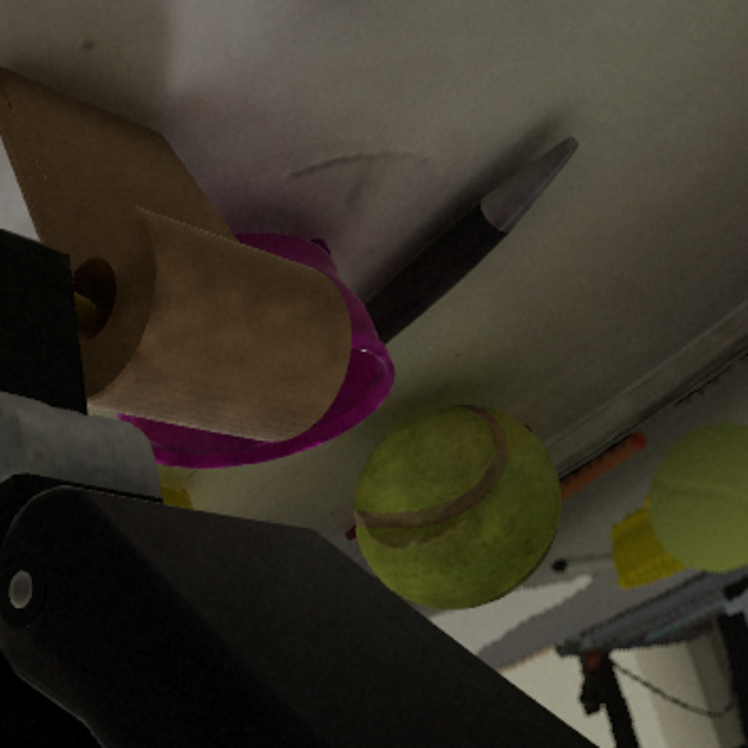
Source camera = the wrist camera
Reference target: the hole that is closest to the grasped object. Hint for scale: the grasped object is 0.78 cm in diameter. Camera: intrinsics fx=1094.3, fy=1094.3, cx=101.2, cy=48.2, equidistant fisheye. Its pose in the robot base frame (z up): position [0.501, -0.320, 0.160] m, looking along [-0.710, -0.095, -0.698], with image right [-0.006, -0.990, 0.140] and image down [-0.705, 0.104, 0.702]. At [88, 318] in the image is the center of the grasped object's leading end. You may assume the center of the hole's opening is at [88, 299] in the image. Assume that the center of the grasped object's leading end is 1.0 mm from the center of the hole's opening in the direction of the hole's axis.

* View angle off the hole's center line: 55.2°
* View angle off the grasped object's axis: 53.8°
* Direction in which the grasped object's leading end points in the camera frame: [0.78, 0.33, 0.53]
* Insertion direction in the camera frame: [0.78, 0.35, 0.51]
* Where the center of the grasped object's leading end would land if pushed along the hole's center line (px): [95, 320]

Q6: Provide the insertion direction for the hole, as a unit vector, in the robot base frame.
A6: [-0.62, -0.79, 0.00]

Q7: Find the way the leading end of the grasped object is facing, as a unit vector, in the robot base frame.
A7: [-0.62, -0.78, -0.03]

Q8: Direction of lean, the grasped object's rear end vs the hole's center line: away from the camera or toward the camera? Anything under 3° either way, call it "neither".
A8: neither

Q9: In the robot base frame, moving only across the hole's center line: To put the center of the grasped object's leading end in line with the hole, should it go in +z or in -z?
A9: -z

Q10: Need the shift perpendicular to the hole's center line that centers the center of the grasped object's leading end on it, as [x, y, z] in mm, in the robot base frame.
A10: [-0.5, 0.4, -3.5]

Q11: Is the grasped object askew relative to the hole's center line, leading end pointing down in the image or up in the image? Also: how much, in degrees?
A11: 1.3° up

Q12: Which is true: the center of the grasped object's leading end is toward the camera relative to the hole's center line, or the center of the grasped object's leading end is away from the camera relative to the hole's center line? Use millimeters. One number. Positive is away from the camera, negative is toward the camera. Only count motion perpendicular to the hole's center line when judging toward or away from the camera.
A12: -2.7

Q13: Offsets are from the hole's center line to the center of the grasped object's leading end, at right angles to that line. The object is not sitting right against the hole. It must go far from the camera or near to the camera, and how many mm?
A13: Far from the camera, by 2.7 mm.
